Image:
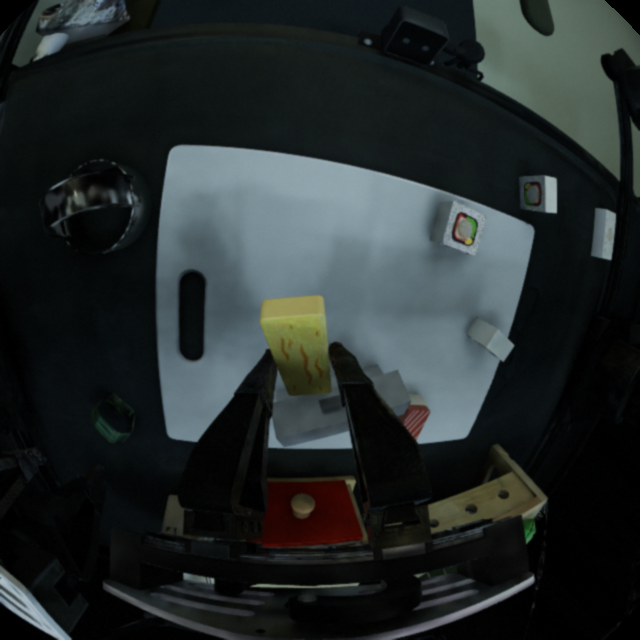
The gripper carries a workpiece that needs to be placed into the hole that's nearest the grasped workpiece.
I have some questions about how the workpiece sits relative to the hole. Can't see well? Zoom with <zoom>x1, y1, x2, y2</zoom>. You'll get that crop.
<zoom>210, 270, 410, 470</zoom>
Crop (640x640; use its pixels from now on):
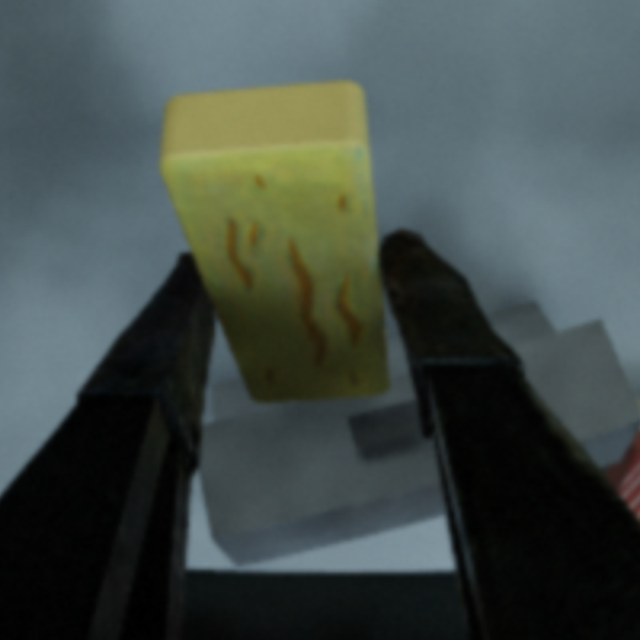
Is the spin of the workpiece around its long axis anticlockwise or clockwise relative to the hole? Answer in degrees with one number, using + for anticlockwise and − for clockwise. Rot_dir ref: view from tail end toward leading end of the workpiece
-11.2
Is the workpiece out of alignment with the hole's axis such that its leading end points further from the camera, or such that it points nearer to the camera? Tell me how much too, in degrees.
0.7 deg nearer
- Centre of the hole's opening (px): (412, 424)
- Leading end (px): (319, 375)
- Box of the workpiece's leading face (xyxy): [253, 346, 388, 404]
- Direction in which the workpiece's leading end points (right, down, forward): [0.07, 0.60, 0.80]
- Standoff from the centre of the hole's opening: 32.1 mm
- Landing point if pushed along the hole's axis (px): (335, 433)
